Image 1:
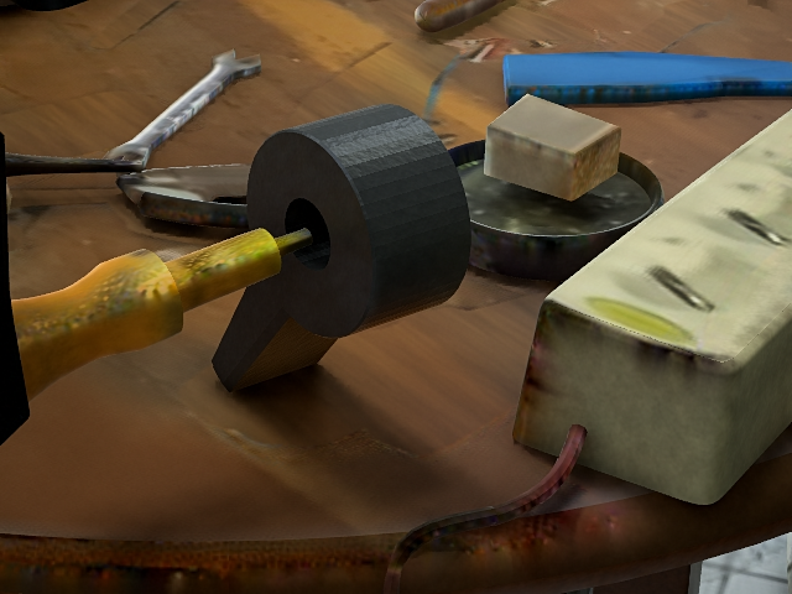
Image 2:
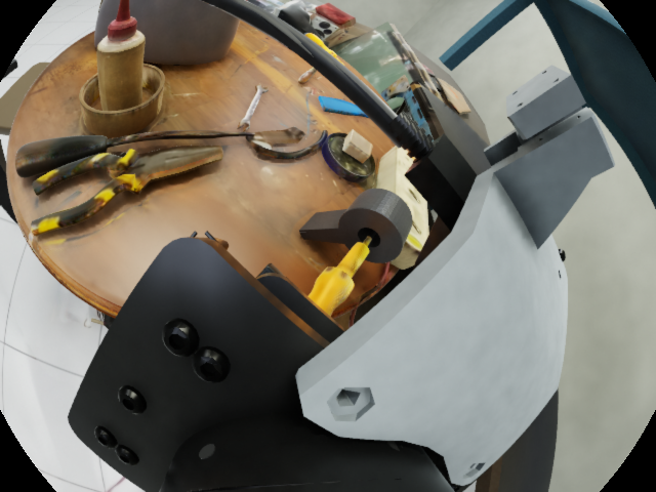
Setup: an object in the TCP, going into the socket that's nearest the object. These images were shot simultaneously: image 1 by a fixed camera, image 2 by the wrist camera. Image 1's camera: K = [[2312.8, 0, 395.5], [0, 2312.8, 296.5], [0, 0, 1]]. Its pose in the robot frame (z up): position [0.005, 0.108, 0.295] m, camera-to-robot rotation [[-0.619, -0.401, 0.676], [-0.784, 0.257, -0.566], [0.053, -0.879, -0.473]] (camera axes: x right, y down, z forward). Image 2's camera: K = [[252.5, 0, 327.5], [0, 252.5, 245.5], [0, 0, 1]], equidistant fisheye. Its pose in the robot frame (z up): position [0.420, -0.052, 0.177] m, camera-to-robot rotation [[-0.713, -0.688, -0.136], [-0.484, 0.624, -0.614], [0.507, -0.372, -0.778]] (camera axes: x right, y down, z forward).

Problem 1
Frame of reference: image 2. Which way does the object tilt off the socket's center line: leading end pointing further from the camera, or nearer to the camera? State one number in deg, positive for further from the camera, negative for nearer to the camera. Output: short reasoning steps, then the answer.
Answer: Leading end at (369, 238)
50 mm back along its center line: (331, 290)
If it were straight, that would be at (336, 290)
The difference has a component of 3.2 px further from the camera
At about 0.86 px/mm, that's 3.2 / 0.86 = 3.7 mm
Its tail end leans asin(3.7 / 50) = 4° that way, so its leading end points nearer to the camera
=> -4

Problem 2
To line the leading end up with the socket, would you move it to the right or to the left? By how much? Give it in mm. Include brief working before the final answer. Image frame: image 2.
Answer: Leading end at (369, 238), socket at (368, 237)
Gap along the axis ≈ 0.3 mm
Pushed straight in, it lands at (369, 238)
Its miss has a component of 0.7 px to the right
Scale that way ≈ 1.41 px/mm
Offset = 0.7 / 1.41 = 0.5 mm
=> Left, 0.5 mm

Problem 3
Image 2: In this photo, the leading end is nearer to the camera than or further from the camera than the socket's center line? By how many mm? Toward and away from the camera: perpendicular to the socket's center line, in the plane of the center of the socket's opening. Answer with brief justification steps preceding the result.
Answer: Image 2: leading end at (369, 238), socket at (368, 237)
Image 1: leading end at (307, 236), socket at (307, 235)
Let g be the gap along the axis, d the offset away from image 2's camera, and s the offset to the right in image 2
s ≈ 0.5 mm
In image 2 it looks 0.3 mm out along the axis: 0.71 g + 0.7 d = 0.3
In image 1 it looks 0.2 mm across the axis (down is positive): 0.97 d + 0.24 s = 0.2
Solving: g = 0.3 mm, d = 0.1 mm
=> Further, 0.1 mm
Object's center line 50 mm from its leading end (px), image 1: (119, 307)
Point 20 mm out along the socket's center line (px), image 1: (235, 257)
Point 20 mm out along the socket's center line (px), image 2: (357, 256)
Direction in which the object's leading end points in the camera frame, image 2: [0.54, -0.64, 0.55]
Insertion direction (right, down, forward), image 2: [0.48, -0.62, 0.61]
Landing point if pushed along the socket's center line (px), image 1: (308, 236)
